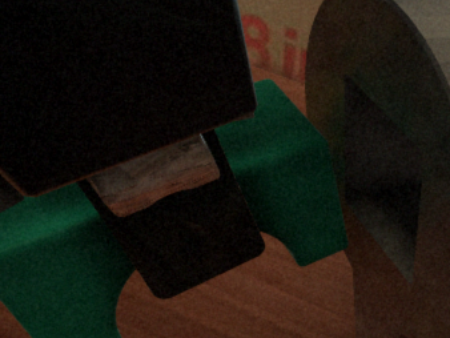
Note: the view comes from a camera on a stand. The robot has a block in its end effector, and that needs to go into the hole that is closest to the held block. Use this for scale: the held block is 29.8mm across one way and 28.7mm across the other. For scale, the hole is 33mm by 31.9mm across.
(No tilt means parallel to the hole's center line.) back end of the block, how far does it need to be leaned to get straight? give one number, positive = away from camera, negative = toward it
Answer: -4.5°

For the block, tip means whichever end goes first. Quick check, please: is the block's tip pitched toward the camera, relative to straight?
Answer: Yes

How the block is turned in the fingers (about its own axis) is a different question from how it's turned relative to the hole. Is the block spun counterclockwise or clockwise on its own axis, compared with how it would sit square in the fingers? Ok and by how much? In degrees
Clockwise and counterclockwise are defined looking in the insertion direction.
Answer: 0.6° counterclockwise

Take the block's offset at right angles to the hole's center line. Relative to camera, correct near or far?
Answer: Near

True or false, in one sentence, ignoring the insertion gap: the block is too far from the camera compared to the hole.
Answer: True, it is too far from the camera.

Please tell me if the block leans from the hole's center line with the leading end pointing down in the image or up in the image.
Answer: up

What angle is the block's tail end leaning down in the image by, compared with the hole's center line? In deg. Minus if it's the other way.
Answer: 7.1

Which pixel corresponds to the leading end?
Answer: (312, 164)

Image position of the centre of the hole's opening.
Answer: (378, 181)

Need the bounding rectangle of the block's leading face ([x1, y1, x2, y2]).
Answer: [271, 75, 351, 249]

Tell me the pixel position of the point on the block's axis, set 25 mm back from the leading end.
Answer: (198, 204)

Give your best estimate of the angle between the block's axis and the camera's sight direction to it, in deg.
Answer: 76.3

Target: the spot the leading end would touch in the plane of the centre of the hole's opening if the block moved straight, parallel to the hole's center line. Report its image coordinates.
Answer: (338, 158)

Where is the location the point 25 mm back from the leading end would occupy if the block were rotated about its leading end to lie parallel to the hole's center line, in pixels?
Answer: (193, 189)
